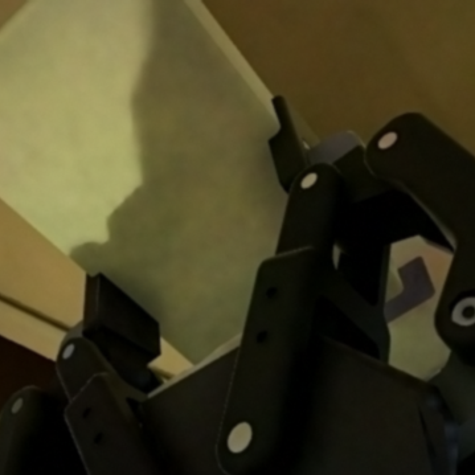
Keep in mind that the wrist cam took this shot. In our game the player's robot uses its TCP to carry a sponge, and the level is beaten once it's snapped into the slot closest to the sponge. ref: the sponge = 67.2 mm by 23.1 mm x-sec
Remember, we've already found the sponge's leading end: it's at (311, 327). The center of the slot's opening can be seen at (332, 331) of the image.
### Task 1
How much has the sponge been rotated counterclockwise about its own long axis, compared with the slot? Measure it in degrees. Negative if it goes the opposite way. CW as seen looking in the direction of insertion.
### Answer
0
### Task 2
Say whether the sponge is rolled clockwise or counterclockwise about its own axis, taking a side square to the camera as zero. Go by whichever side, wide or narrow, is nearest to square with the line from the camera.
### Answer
clockwise
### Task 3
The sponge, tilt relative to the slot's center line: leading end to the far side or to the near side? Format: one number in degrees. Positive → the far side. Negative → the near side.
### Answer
7
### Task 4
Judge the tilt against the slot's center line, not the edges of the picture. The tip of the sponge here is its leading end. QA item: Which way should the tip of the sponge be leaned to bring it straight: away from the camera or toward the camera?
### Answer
The tip should be leaned 7° toward the camera.
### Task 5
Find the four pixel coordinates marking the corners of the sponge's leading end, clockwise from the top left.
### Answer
(232, 355), (392, 253), (406, 292), (230, 400)
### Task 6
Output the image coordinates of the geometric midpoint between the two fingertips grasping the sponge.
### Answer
(201, 186)
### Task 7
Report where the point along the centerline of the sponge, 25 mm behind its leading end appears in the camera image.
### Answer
(263, 275)
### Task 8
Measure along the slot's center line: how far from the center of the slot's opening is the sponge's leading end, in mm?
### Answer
5.5 mm
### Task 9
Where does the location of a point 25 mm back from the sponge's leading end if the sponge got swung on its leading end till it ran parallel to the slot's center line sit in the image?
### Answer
(263, 270)
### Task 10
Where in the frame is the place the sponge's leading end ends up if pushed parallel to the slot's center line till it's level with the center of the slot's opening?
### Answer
(320, 338)
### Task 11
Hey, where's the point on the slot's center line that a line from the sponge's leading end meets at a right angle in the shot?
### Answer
(322, 320)
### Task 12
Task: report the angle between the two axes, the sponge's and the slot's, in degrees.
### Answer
8
